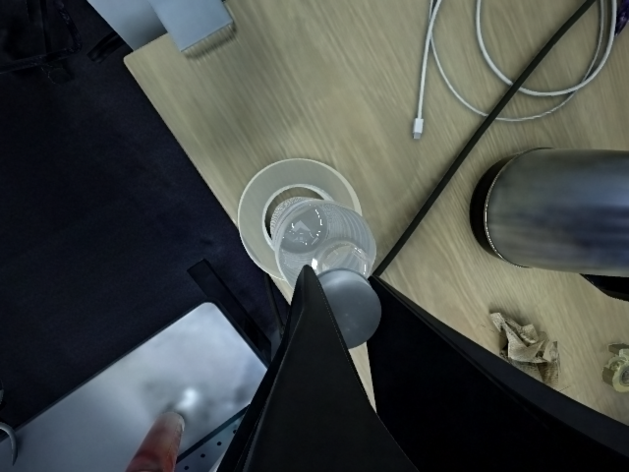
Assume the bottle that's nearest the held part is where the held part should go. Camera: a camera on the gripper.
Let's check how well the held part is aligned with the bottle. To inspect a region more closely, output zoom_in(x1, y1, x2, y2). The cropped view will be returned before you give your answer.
zoom_in(260, 230, 400, 370)
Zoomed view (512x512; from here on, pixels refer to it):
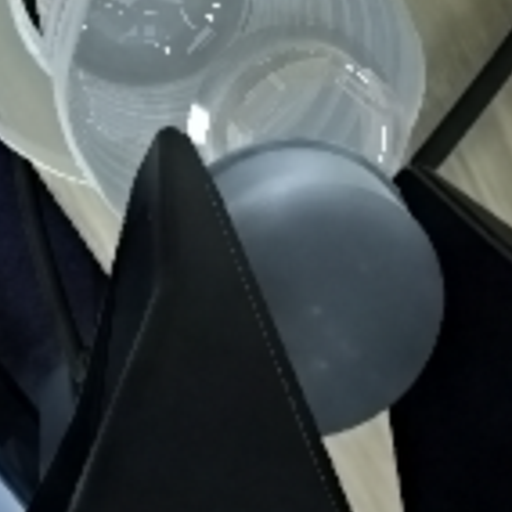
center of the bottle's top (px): (320, 154)
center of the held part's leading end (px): (284, 264)
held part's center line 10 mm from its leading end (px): (310, 308)
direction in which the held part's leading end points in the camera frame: [-0.18, -0.19, 0.97]
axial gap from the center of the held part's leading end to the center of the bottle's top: 23.1 mm
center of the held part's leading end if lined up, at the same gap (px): (382, 215)
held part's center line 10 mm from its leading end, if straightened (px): (310, 305)
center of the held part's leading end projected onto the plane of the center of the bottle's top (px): (237, 194)
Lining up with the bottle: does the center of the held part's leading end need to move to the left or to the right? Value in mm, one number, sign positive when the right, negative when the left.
+10.8
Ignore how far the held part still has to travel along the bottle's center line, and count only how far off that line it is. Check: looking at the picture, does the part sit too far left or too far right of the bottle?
Too far left
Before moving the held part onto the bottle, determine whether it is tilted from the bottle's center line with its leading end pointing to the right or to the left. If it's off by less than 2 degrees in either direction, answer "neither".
neither
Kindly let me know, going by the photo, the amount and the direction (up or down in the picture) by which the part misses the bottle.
Down, 4.8 mm
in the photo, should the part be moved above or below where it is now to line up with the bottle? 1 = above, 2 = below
1
